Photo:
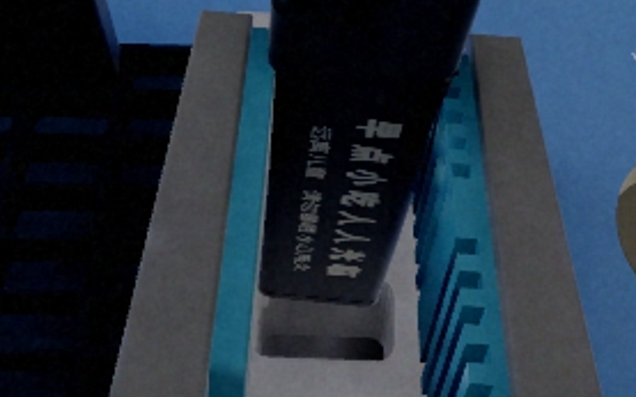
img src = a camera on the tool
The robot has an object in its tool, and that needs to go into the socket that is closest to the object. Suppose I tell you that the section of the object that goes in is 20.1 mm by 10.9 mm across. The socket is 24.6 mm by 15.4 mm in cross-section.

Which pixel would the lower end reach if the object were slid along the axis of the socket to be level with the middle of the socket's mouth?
(318, 303)

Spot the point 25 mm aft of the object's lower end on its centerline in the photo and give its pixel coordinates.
(332, 200)

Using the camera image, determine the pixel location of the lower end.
(318, 273)

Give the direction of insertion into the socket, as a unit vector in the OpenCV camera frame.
[0.02, 0.47, 0.88]

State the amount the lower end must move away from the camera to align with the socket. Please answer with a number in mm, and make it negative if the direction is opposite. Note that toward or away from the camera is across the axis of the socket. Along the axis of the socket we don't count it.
-2.7

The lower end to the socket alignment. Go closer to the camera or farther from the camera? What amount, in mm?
2.7 mm closer

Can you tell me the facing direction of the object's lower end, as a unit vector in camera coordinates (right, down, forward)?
[-0.05, 0.44, 0.89]

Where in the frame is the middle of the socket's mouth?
(323, 317)

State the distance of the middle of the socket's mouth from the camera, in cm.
16.9 cm

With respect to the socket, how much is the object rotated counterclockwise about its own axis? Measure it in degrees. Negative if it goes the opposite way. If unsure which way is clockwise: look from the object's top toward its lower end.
-2

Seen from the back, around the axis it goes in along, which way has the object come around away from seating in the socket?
Clockwise

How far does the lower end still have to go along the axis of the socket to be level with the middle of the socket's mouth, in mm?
11.6 mm

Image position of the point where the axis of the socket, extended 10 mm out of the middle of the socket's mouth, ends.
(323, 293)

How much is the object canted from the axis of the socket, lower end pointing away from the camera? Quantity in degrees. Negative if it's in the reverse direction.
1

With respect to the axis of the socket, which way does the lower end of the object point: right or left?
Left

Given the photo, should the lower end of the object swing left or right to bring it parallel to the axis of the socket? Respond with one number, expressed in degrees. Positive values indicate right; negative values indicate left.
4

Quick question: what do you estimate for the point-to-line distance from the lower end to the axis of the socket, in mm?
2.8
